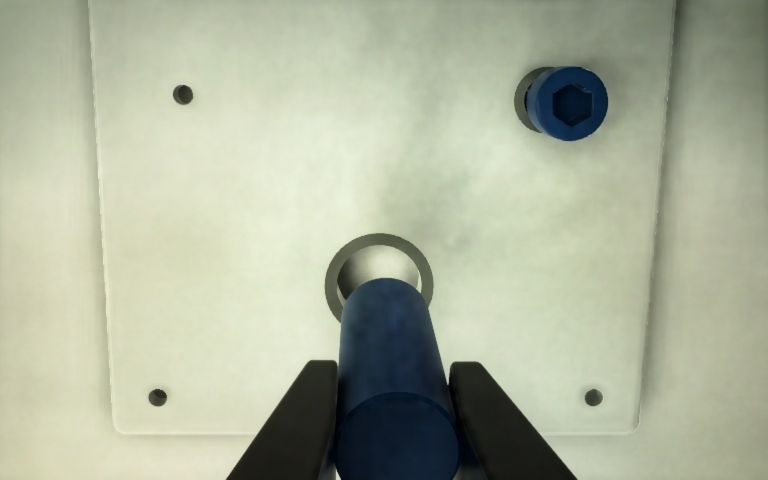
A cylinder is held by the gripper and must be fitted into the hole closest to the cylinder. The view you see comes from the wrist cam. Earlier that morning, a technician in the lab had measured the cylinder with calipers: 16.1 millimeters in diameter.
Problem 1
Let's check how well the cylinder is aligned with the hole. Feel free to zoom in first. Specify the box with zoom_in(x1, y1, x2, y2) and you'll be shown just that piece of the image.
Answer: zoom_in(160, 140, 500, 480)
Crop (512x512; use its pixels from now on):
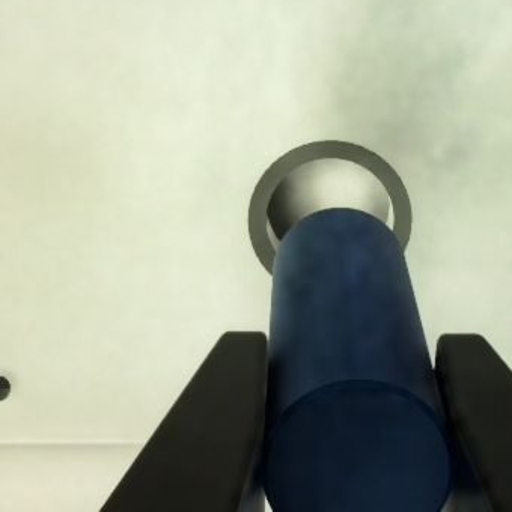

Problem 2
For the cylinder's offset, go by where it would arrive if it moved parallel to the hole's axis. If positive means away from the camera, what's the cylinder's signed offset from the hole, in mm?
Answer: +1.7 mm

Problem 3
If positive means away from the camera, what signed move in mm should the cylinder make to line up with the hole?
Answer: -1.7 mm

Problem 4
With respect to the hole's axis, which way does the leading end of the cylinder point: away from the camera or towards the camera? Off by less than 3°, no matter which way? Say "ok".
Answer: ok

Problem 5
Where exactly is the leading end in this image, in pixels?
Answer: [339, 269]

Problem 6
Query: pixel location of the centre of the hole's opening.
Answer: [330, 220]

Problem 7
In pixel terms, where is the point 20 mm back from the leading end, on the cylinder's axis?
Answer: [345, 334]

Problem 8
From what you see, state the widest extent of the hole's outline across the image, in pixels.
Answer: 128

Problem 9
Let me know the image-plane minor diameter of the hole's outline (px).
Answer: 122

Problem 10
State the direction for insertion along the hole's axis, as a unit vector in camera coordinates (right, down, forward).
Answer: [-0.04, -0.21, 0.98]

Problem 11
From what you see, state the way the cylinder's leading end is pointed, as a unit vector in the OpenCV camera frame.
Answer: [-0.03, -0.25, 0.97]

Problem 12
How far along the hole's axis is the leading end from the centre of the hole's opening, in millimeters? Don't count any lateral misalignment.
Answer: 16.2 mm

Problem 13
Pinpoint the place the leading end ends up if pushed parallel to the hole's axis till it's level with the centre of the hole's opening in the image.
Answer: [335, 232]

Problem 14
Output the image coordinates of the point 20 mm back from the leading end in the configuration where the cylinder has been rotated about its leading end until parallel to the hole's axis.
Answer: [346, 328]

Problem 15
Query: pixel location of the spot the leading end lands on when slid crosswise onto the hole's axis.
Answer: [334, 256]

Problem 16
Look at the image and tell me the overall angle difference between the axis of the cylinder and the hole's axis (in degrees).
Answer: 2.0
